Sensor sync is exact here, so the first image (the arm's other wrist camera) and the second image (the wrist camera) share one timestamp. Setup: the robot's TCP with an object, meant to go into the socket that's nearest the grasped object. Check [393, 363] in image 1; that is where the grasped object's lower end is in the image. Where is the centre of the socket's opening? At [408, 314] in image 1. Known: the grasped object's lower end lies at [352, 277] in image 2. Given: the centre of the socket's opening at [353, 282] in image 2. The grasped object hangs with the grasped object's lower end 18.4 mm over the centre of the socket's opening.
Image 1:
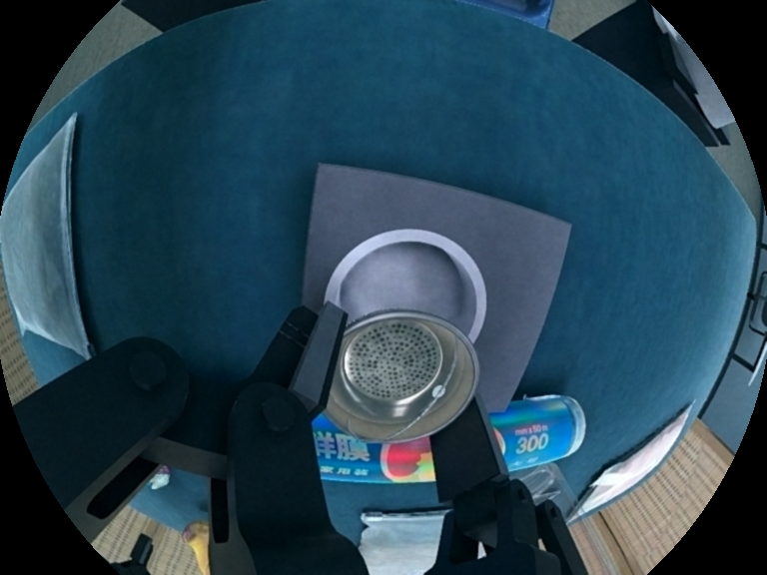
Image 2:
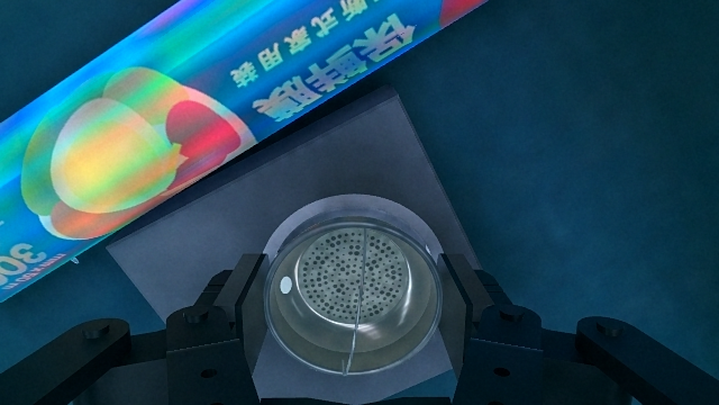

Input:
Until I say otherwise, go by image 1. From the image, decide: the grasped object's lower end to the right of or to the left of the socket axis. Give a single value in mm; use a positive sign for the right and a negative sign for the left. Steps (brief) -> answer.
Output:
Leading end at [393, 363], socket at [408, 314]
Gap along the axis ≈ 18.4 mm
Pushed straight in, it lands at [389, 338]
Its miss has a component of 23.2 px to the left
Scale that way ≈ 2.5 px/mm
Offset = 23.2 / 2.5 = 9.3 mm
Final answer: -9.3

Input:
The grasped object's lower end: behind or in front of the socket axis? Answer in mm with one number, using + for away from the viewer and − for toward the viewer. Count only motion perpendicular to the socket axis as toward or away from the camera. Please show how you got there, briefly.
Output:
Image 1: leading end at [393, 363], socket at [408, 314]
Image 2: leading end at [352, 277], socket at [353, 282]
Let g be the gap along the axis, d the offset away from image 1's camera, and s the offset to the right in image 1
s ≈ -9.3 mm
In image 1 it looks 14.5 mm out along the axis: 0.41 g + 0.91 d + 0.1 s = 14.5
In image 2 it looks -1.7 mm out along the axis: 0.5 g - 0.59 d + 0.64 s = -1.7
Solving: g = 18.6 mm, d = 8.6 mm
Final answer: 8.6
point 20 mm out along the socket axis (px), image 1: [416, 338]
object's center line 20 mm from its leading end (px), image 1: [400, 401]
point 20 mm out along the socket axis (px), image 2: [355, 315]
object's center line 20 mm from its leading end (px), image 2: [353, 314]
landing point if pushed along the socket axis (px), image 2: [351, 250]
